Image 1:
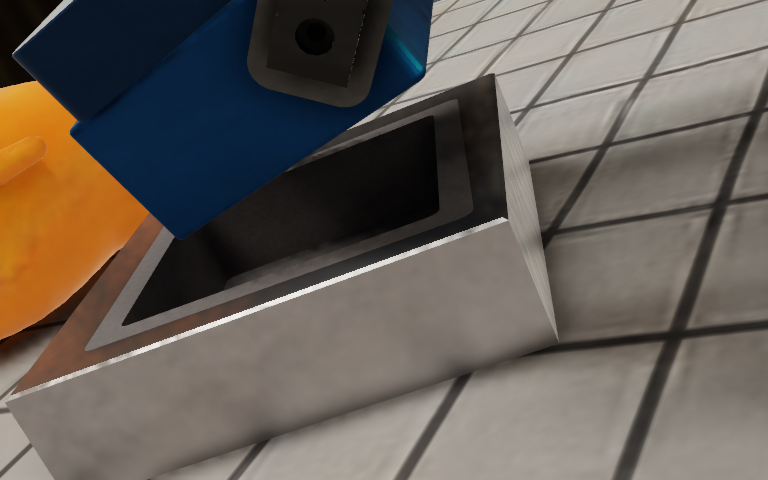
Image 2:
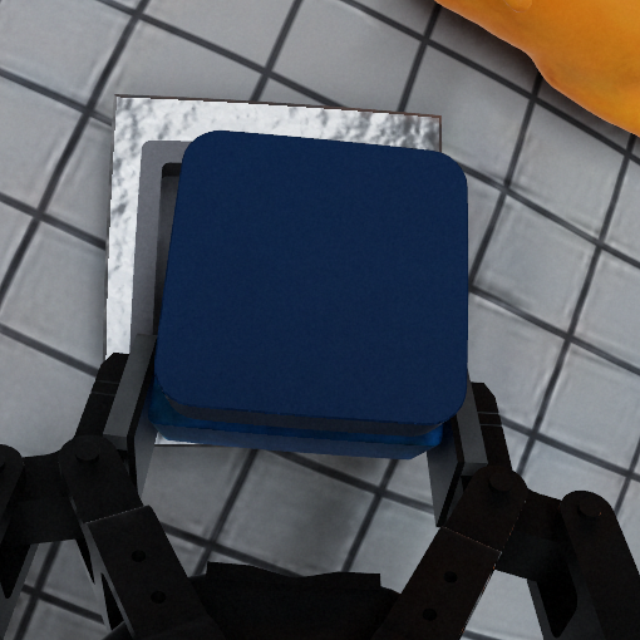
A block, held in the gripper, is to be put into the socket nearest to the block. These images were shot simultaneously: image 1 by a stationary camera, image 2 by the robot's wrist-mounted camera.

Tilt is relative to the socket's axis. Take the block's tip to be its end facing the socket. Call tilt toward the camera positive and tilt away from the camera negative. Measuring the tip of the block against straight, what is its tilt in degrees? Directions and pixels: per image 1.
-3°

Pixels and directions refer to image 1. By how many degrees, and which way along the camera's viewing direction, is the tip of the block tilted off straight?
3° away from the camera

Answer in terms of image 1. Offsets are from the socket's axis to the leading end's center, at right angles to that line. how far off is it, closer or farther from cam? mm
farther, 1.5 mm

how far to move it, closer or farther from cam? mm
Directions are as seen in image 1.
closer, 1.5 mm

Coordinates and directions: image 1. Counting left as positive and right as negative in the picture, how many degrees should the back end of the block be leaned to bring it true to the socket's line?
-17°

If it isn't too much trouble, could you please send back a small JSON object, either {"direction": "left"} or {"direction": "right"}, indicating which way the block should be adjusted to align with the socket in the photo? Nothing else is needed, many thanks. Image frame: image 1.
{"direction": "left"}

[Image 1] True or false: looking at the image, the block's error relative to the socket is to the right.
True

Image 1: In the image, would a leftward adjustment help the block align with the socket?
Yes
